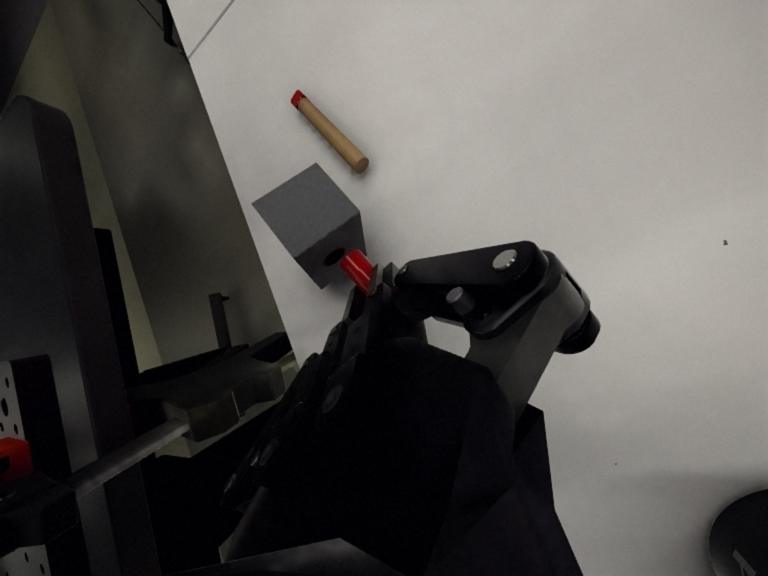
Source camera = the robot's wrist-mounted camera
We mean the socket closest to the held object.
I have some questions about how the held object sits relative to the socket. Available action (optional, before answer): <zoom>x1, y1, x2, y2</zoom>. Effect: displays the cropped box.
<zoom>290, 200, 390, 300</zoom>
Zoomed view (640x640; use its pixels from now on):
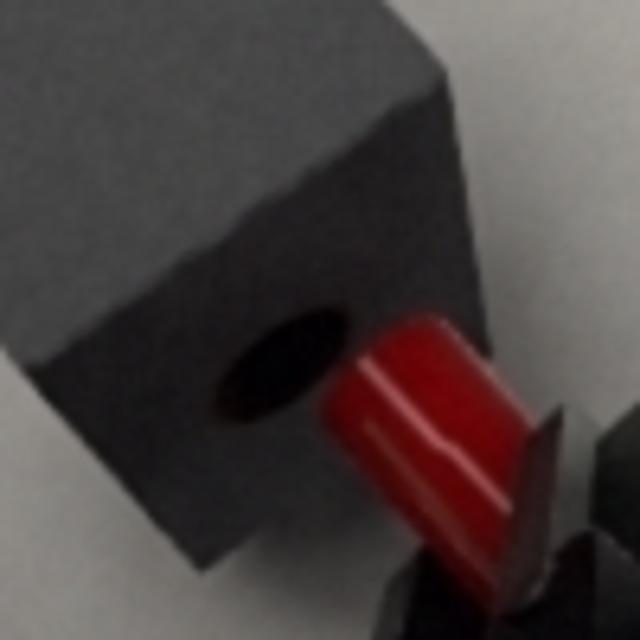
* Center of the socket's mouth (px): (282, 367)
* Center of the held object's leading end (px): (383, 370)
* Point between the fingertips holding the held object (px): (555, 553)
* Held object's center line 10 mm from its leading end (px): (448, 447)
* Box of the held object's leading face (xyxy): [318, 314, 446, 425]
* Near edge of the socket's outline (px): (257, 340)
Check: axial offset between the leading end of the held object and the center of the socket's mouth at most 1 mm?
No
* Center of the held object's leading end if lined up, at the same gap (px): (330, 426)
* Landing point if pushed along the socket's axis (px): (333, 311)
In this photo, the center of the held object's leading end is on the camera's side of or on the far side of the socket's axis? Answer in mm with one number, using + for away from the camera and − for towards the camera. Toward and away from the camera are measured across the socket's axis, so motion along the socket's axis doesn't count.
-3
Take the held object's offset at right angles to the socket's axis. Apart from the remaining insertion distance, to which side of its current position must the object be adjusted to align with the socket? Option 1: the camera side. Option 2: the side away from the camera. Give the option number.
2
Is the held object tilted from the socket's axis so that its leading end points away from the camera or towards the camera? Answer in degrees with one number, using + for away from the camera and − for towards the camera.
-2.8
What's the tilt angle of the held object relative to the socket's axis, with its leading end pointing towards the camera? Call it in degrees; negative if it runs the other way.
2.8
